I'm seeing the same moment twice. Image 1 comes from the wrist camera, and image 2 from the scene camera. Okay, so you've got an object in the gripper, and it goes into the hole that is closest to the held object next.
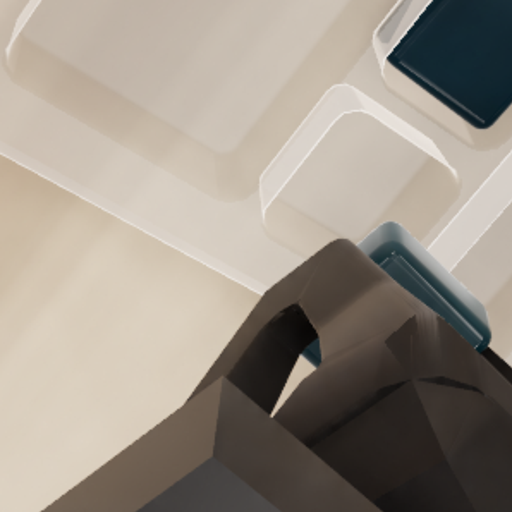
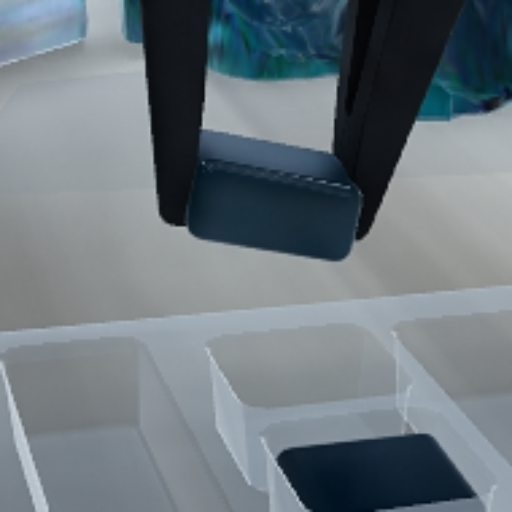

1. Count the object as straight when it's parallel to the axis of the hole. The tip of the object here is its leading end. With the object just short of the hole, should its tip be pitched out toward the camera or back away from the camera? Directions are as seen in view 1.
Out toward the camera

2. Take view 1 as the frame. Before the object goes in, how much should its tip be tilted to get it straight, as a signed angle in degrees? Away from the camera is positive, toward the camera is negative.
-9°

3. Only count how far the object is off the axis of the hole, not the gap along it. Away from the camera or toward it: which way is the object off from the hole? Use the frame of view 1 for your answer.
away

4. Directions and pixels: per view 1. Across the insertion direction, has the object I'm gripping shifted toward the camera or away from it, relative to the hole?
It has shifted away from the camera.

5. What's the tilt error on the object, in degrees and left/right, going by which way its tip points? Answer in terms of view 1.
8° right

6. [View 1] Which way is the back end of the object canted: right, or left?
It's canted left.

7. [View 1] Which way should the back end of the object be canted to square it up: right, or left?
It should be canted right.

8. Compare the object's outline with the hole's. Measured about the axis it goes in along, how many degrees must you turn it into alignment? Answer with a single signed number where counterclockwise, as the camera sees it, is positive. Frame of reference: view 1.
+9 degrees
